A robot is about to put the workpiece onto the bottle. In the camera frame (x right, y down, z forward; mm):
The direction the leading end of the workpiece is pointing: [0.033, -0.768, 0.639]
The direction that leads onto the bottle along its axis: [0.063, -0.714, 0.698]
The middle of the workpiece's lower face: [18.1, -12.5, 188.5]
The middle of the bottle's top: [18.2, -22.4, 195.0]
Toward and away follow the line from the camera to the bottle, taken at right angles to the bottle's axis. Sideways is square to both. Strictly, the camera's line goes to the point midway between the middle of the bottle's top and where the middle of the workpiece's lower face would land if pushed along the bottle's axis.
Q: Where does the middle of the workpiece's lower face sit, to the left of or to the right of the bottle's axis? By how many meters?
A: Right, 0.0005 m

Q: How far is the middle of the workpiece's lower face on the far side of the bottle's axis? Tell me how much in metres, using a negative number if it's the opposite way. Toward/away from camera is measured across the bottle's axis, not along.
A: +0.0024

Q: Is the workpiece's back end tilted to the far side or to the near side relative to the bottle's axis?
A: Far side

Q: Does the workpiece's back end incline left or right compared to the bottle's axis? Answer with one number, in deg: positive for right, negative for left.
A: +1
